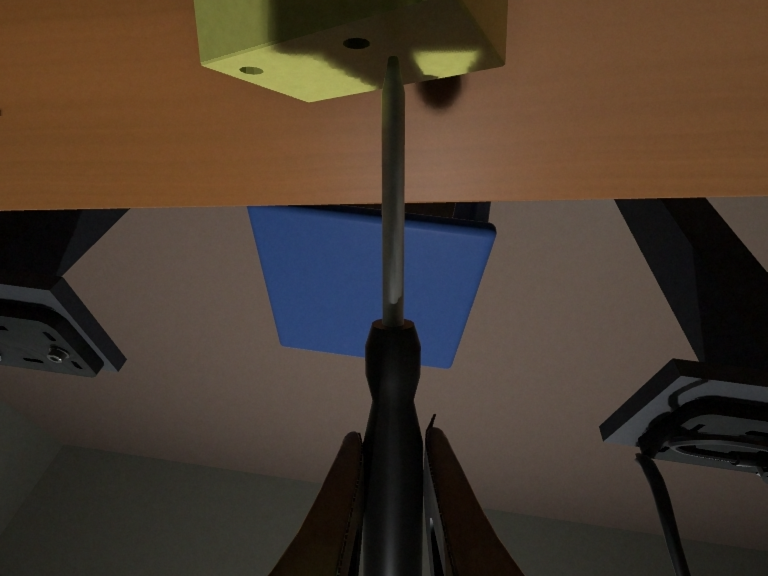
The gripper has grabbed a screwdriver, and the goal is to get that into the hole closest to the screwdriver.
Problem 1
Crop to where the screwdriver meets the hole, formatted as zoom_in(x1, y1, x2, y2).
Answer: zoom_in(260, 0, 510, 250)
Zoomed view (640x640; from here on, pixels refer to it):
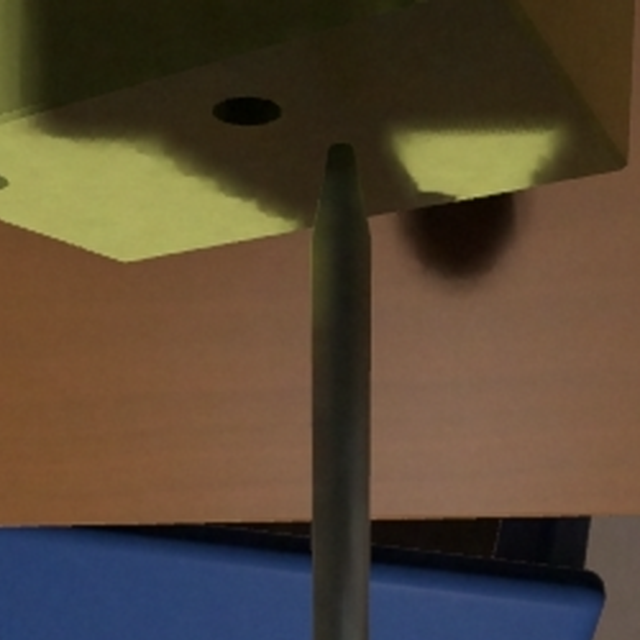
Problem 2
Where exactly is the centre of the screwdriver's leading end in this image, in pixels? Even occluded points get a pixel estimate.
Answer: (340,148)
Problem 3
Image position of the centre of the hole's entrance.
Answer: (247,111)
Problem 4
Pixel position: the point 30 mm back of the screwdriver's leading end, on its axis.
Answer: (340,534)
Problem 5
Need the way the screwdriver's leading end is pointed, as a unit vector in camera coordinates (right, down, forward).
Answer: [0.00, -0.98, -0.20]
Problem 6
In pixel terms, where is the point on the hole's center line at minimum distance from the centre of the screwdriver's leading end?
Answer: (248,149)
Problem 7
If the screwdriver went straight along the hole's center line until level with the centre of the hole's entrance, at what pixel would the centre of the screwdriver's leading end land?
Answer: (340,110)
